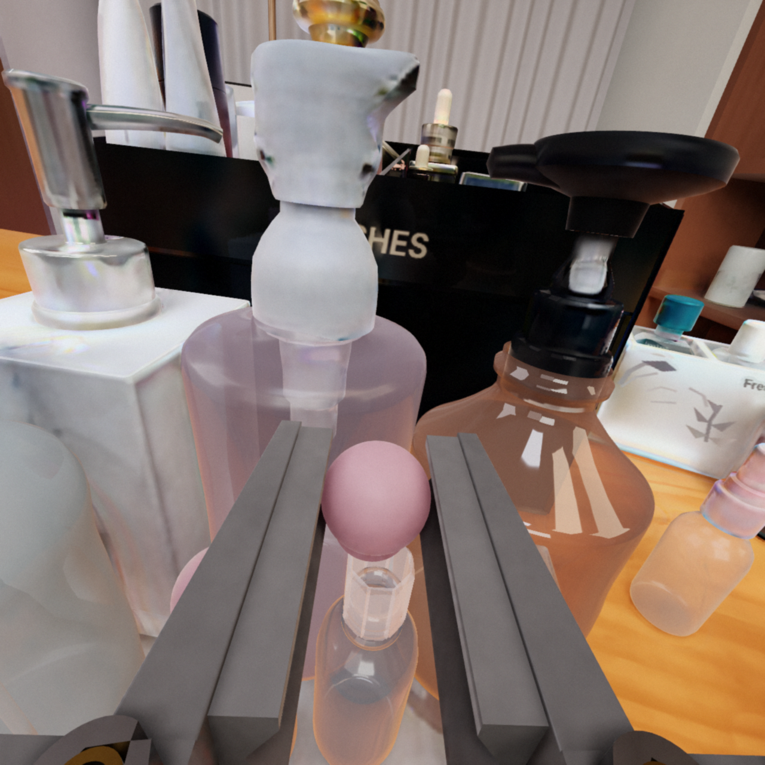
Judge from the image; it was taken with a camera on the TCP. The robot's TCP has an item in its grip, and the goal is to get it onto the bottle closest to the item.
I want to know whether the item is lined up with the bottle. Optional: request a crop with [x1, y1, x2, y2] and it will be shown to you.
[200, 360, 490, 650]
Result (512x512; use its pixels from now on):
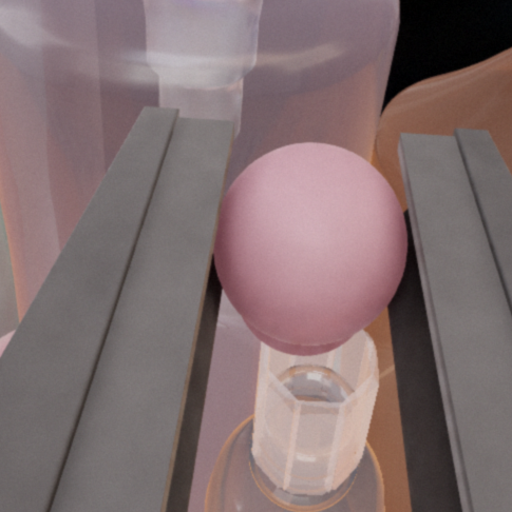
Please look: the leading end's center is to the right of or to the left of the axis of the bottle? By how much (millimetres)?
3.9 mm left
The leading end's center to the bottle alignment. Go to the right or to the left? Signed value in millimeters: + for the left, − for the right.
-3.9
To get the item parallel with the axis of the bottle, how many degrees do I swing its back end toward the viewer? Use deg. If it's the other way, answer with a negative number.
-13
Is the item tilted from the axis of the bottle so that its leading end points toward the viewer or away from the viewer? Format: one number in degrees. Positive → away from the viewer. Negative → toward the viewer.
13
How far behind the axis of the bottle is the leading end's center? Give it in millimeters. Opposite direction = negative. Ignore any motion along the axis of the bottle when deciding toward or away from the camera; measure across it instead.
1.9
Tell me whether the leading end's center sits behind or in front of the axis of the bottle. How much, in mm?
1.9 mm behind
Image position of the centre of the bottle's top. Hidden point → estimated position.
(320, 354)
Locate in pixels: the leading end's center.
(303, 289)
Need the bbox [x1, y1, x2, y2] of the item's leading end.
[236, 231, 369, 356]
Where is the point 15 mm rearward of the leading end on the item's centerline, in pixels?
(311, 231)
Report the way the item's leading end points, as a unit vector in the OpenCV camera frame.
[-0.09, 0.75, 0.66]
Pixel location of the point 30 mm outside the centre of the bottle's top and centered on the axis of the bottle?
(345, 201)
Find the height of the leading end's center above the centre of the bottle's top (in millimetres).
10.9
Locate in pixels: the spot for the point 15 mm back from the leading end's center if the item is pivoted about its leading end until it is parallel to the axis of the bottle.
(313, 211)
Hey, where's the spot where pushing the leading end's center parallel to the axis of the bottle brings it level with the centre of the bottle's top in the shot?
(296, 339)
